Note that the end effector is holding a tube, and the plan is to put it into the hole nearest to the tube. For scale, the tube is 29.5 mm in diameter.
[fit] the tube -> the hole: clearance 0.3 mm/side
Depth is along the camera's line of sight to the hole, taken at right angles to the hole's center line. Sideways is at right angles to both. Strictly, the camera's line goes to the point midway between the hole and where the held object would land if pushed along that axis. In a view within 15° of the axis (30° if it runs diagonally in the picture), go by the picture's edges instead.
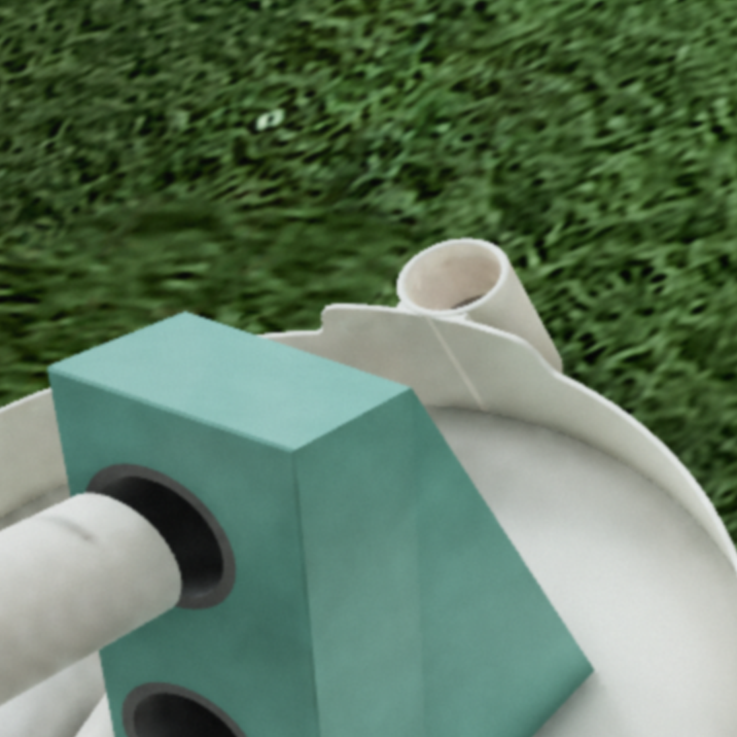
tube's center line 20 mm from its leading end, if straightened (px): (45, 595)
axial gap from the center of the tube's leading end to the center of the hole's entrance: 8.2 mm
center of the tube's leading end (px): (122, 553)
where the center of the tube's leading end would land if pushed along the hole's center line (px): (152, 537)
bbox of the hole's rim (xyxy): [97, 476, 223, 597]
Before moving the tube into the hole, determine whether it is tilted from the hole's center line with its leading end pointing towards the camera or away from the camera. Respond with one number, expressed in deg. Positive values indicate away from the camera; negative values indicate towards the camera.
-3
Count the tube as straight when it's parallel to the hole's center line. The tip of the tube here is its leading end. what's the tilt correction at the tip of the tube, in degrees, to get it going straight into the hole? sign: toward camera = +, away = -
-3°
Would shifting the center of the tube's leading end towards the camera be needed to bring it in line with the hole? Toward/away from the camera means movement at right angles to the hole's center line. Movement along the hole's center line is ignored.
yes
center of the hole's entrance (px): (160, 538)
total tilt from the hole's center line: 3°
